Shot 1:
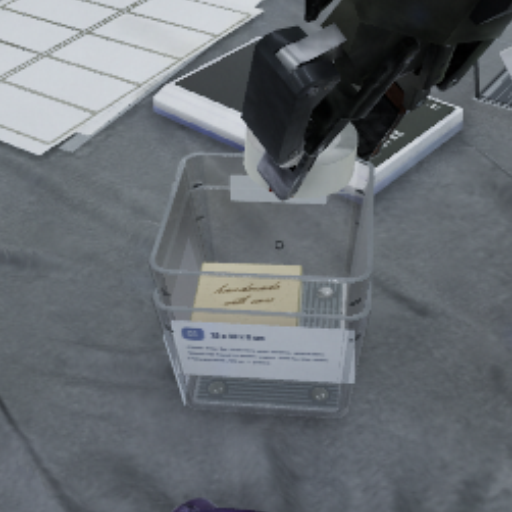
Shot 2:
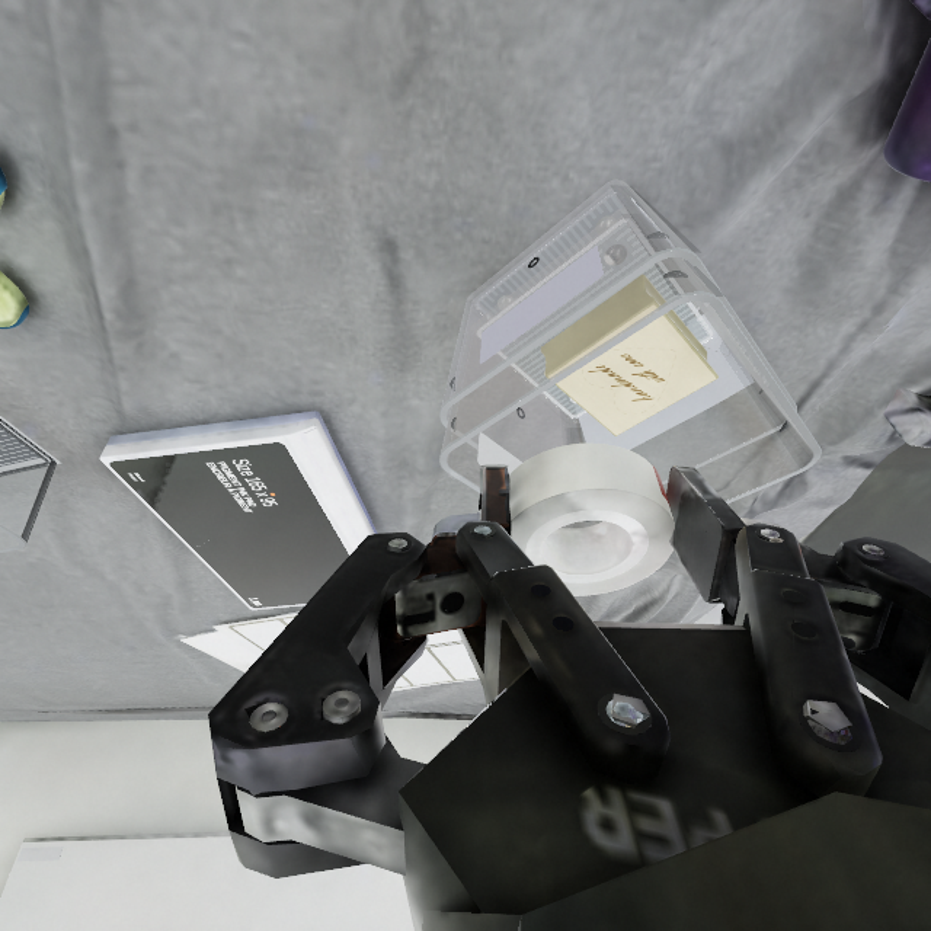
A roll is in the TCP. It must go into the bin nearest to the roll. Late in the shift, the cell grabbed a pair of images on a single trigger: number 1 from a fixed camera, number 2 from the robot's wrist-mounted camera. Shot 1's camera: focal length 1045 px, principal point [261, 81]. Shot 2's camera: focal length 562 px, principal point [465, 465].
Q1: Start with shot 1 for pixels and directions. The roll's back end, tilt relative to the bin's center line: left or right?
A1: Right
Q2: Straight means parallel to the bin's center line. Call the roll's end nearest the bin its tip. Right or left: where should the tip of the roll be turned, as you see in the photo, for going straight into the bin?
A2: right
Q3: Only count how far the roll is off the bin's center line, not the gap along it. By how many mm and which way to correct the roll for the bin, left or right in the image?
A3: 15.0 mm left
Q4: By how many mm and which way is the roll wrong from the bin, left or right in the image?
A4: 15.0 mm right
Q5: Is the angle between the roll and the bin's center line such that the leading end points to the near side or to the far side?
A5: Far side
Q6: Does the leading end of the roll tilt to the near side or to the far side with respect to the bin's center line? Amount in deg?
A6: Far side, 2.8°
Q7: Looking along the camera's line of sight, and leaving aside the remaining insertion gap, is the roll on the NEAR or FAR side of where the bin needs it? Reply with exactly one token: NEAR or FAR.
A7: FAR
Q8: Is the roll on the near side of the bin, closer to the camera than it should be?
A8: No
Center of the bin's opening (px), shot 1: [268, 210]
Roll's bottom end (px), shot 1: [298, 165]
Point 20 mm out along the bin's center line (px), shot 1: [267, 175]
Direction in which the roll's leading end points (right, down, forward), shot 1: [-0.06, 0.85, 0.52]
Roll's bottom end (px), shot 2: [578, 501]
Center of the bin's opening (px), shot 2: [631, 460]
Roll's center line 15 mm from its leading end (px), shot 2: [584, 538]
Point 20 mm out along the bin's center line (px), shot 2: [645, 508]
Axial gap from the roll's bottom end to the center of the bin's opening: 16.1 mm
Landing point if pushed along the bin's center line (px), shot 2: [571, 464]
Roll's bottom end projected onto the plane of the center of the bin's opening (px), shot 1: [299, 192]
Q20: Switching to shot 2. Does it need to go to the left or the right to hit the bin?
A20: right
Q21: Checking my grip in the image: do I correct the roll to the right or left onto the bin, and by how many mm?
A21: Right, 20.1 mm
